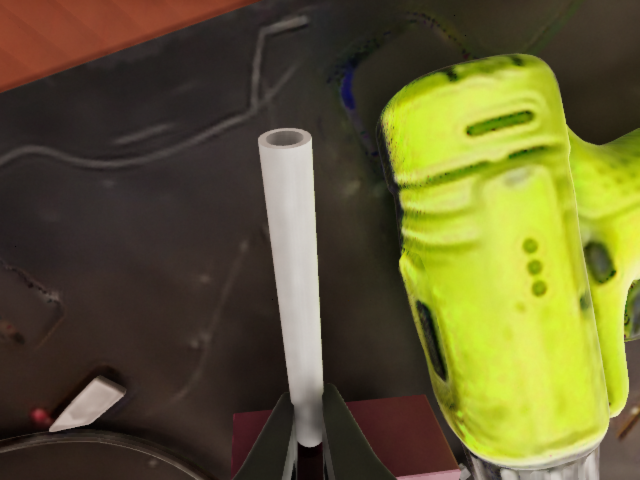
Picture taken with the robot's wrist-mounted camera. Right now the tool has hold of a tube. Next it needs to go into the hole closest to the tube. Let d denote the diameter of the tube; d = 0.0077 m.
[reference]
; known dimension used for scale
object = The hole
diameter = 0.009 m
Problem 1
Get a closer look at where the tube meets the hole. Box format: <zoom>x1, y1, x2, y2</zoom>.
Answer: <zoom>220, 290, 410, 480</zoom>
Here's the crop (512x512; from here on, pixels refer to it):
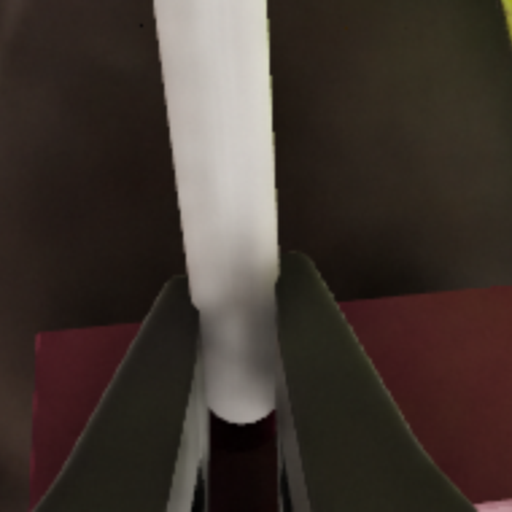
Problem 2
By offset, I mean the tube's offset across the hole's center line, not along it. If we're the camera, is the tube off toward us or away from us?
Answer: toward us
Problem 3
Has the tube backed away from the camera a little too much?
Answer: No
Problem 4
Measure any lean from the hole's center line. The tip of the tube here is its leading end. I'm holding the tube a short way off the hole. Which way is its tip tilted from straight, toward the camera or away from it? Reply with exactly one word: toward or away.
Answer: away
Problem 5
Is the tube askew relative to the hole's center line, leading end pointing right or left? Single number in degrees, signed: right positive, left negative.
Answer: +3
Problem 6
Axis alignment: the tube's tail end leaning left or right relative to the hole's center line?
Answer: Left
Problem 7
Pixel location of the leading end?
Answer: [243, 383]
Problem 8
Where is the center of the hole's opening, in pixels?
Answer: [236, 410]
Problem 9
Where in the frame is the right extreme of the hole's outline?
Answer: [282, 410]
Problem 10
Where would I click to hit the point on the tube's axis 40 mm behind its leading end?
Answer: [217, 91]
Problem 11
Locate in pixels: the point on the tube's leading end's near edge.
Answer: [243, 424]
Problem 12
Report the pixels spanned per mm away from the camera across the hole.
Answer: 9.0
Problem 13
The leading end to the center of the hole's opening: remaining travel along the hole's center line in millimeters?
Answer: 6.1 mm
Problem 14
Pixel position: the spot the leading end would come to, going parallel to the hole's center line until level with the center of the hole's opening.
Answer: [242, 426]
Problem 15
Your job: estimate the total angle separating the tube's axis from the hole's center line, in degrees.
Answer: 9°
